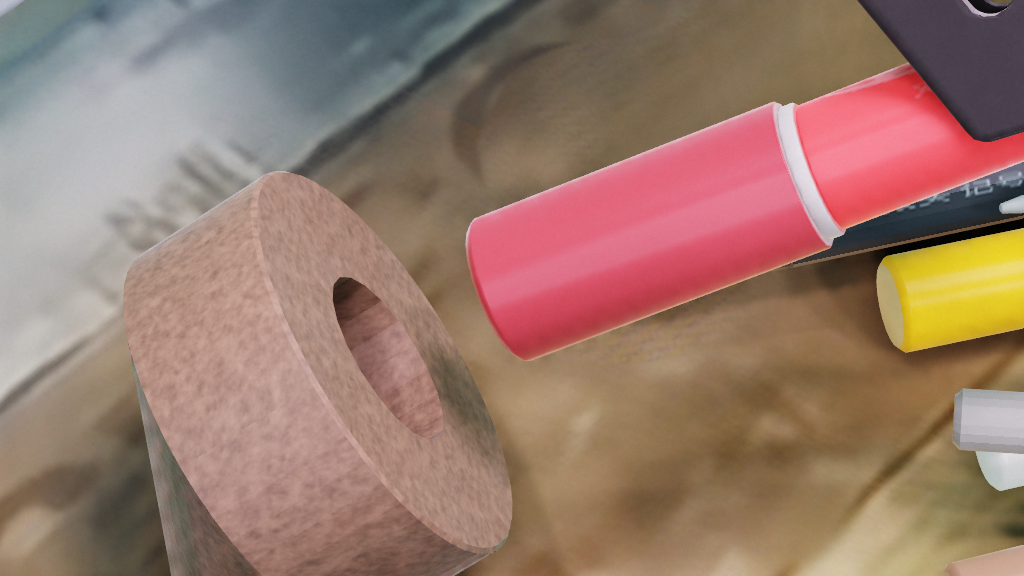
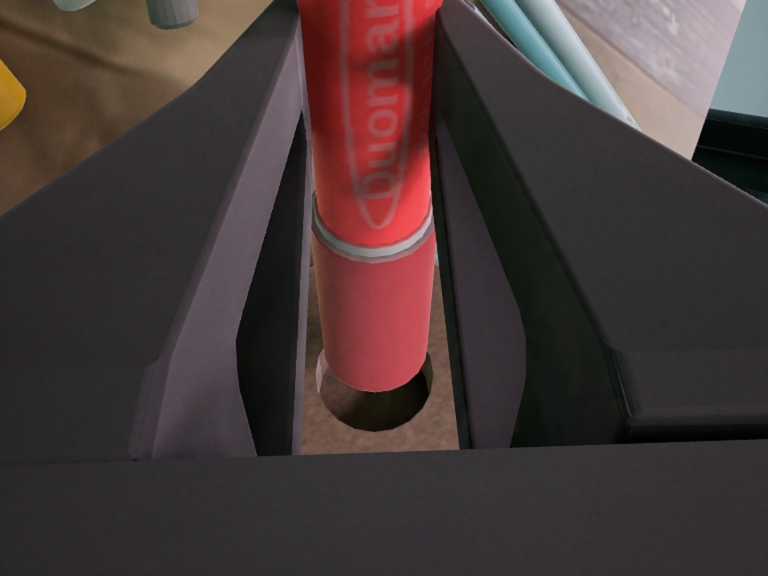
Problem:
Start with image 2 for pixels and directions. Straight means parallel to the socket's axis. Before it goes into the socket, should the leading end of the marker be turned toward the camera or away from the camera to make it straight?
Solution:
away
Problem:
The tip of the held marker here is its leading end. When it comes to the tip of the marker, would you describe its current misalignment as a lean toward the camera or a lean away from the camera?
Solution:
Toward
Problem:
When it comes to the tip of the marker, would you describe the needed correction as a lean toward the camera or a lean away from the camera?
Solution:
Away
